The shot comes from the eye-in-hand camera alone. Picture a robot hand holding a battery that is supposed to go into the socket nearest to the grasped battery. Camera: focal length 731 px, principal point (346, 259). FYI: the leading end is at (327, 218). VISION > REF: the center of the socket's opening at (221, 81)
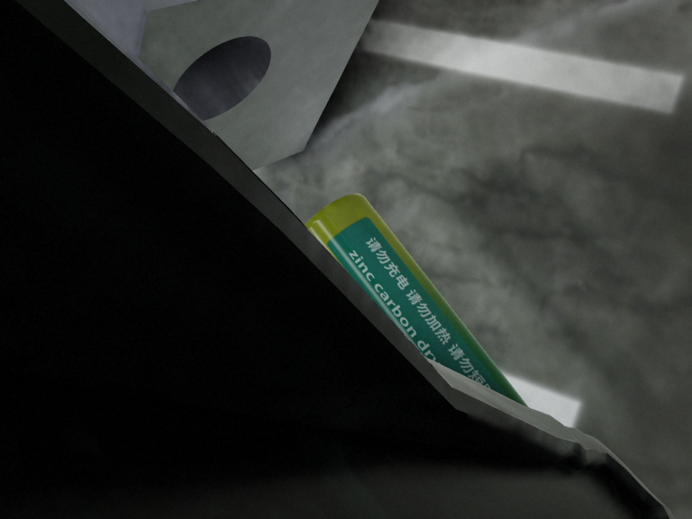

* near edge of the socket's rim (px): (202, 55)
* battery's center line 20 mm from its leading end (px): (428, 351)
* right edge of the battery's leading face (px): (361, 192)
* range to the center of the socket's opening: 8.8 cm
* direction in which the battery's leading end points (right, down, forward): [-0.58, -0.77, 0.25]
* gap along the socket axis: 18.5 mm
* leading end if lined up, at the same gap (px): (313, 203)

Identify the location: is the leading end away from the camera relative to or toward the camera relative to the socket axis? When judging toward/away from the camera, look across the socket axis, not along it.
away

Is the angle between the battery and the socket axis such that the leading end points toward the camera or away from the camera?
away

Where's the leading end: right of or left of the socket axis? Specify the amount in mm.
right, 0.3 mm
